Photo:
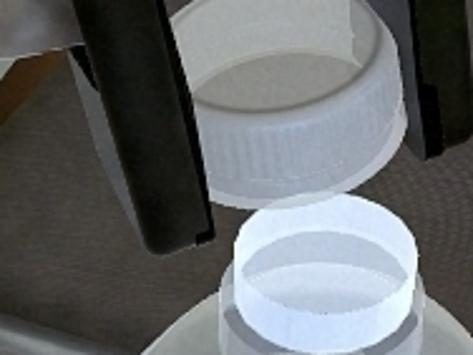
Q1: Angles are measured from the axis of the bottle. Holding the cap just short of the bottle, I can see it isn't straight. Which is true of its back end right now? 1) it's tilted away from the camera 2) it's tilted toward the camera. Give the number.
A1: 2
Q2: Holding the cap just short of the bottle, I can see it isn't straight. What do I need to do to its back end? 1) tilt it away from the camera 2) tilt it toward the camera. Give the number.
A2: 1
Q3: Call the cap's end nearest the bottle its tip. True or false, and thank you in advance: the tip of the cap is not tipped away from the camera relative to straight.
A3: False
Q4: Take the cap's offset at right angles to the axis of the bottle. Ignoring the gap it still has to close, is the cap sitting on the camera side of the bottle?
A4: No
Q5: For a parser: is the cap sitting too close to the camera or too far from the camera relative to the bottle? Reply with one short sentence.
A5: It is too far from the camera.
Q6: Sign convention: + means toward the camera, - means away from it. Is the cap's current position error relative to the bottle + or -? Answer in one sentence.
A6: The error is -.
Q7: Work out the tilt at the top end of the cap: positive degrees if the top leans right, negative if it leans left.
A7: -8.2°
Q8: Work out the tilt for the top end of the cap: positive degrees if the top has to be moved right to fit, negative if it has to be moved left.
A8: +8.2°
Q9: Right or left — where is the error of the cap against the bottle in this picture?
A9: Left
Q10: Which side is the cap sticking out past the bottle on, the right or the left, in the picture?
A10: left
